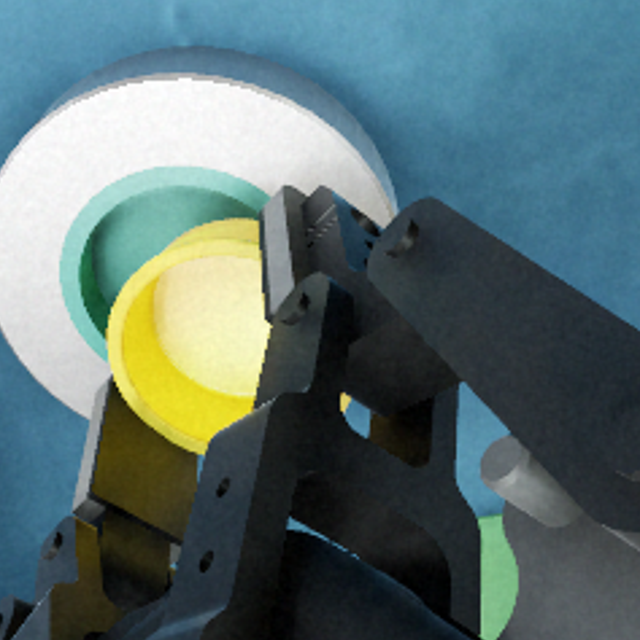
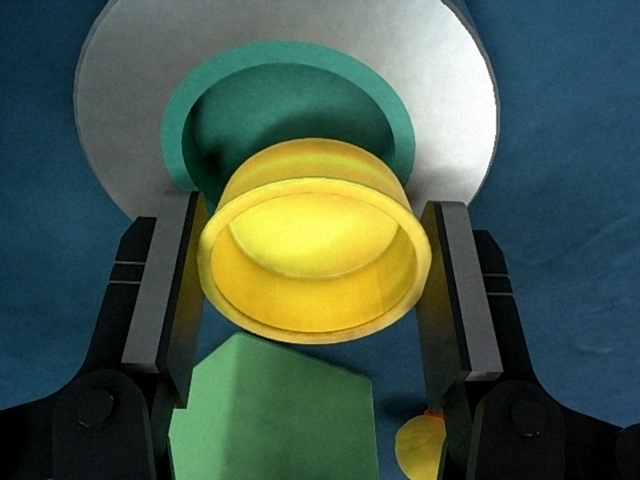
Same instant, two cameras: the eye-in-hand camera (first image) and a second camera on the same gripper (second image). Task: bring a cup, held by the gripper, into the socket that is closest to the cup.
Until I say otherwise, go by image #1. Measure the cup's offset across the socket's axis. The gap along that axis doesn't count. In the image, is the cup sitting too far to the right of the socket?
Yes
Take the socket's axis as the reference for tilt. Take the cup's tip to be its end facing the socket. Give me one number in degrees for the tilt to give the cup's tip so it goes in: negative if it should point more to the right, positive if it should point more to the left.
+4°
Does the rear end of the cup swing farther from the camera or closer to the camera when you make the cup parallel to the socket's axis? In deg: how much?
Farther, 3°
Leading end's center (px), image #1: (243, 313)
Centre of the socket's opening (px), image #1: (186, 289)
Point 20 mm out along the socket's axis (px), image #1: (172, 340)
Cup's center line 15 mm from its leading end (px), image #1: (232, 349)
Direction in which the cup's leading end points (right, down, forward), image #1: [0.20, -0.49, 0.85]
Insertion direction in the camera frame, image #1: [0.14, -0.55, 0.82]
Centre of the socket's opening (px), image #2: (289, 160)
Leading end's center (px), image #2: (314, 215)
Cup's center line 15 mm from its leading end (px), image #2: (314, 262)
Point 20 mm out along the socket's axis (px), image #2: (284, 227)
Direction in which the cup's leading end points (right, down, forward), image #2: [-0.01, -0.68, 0.73]
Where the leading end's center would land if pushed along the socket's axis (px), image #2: (314, 198)
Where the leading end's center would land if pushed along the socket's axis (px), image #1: (245, 300)
